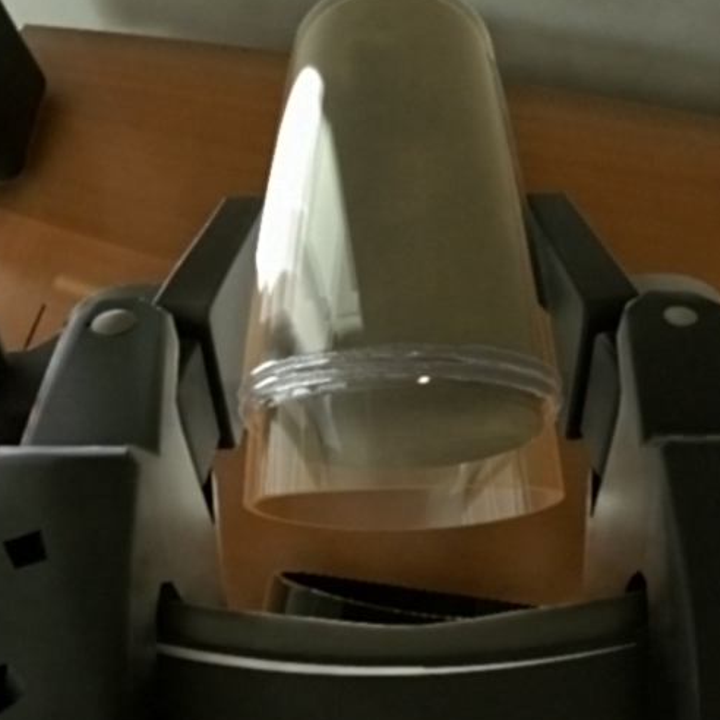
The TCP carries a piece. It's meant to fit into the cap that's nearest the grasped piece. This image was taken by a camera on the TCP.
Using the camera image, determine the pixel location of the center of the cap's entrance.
(418, 598)
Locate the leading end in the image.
(404, 513)
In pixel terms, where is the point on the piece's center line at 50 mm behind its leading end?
(395, 202)
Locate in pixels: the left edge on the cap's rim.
(282, 571)
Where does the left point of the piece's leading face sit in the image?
(247, 509)
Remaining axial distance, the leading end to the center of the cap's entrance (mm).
12.7 mm
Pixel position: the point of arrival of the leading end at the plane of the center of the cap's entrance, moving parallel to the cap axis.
(386, 608)
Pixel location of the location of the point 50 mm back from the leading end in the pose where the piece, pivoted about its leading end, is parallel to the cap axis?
(456, 189)
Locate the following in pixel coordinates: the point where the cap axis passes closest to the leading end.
(431, 523)
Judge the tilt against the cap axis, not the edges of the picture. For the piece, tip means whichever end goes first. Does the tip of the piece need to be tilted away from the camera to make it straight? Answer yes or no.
yes
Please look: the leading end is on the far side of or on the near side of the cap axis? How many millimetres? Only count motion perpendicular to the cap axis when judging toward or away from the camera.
Unclear from this view: probably between 26.0 mm to the near side and 15.0 mm to the near side. A closer look or another angle would help.
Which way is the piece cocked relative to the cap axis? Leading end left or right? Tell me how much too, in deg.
right, 11 deg
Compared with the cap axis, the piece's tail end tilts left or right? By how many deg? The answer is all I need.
left, 11 deg
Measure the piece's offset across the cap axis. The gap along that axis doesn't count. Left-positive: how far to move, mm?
-4.0 mm
